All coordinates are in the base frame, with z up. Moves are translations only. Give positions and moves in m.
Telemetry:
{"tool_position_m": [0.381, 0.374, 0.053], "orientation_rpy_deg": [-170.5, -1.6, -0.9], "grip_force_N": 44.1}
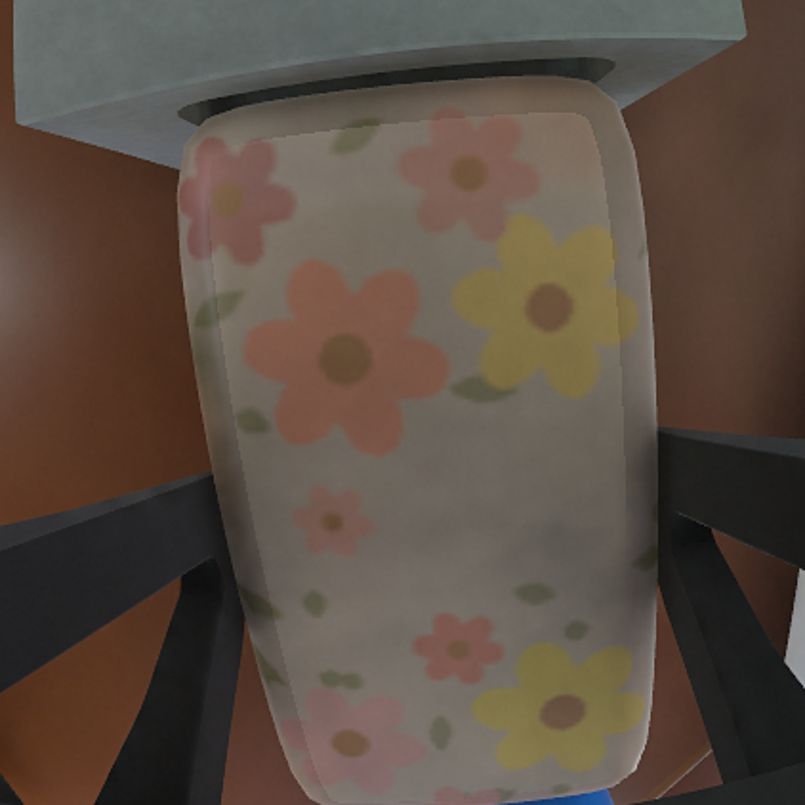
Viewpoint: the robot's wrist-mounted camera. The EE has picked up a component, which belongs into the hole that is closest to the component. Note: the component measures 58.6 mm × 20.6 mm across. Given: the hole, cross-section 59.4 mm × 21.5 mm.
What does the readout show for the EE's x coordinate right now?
0.381 m
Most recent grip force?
44.1 N
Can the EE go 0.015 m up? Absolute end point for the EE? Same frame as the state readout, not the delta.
[0.381, 0.374, 0.068]
